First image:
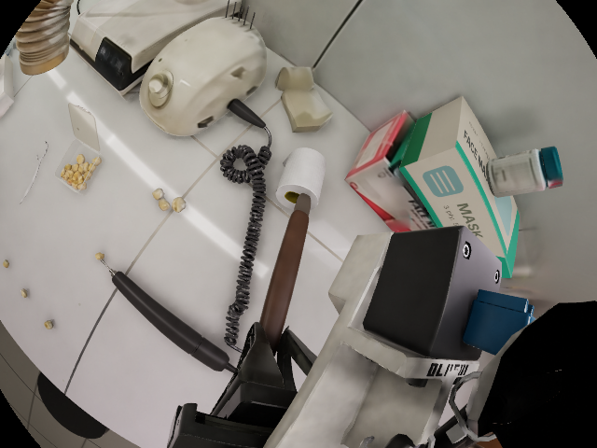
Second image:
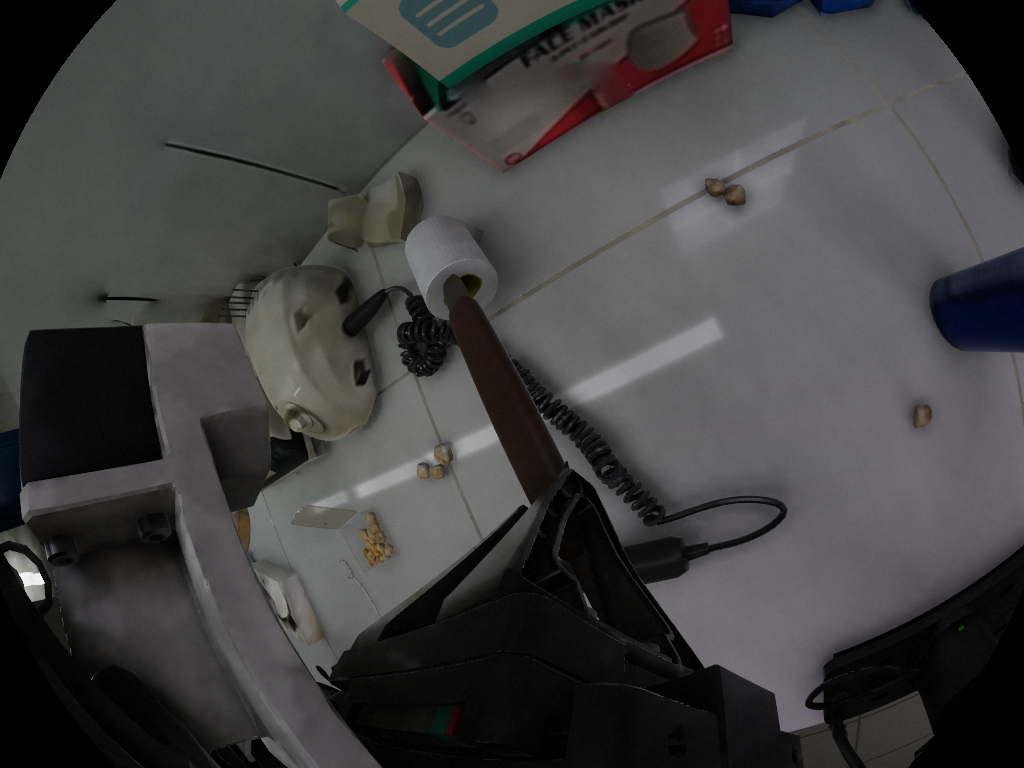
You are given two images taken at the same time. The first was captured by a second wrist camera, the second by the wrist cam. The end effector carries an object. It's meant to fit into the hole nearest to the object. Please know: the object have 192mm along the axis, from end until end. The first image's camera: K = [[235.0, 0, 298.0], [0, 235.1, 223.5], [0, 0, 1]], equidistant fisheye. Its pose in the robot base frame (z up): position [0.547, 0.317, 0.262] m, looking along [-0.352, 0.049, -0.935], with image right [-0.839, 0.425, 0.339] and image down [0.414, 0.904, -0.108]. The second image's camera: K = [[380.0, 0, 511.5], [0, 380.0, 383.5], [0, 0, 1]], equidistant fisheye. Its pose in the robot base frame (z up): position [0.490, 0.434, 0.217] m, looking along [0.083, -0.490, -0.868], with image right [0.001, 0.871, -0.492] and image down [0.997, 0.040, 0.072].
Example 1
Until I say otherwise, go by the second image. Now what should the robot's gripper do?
Move the object 4 mm to the right and 14 mm further from the camera. Then slide it straight in.
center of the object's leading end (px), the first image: (306, 194)
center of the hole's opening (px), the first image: (296, 198)
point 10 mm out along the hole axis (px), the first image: (294, 206)
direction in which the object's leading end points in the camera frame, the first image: [0.22, -0.82, 0.52]
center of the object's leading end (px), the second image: (448, 279)
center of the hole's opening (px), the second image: (462, 291)
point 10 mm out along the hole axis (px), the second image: (468, 302)
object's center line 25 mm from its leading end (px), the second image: (461, 308)
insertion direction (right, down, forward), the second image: [-0.41, -0.75, 0.52]
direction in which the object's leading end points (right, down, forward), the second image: [-0.39, -0.76, 0.53]
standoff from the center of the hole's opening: 1 mm
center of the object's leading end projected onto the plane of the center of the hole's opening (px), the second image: (447, 278)
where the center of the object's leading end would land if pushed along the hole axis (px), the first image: (306, 193)
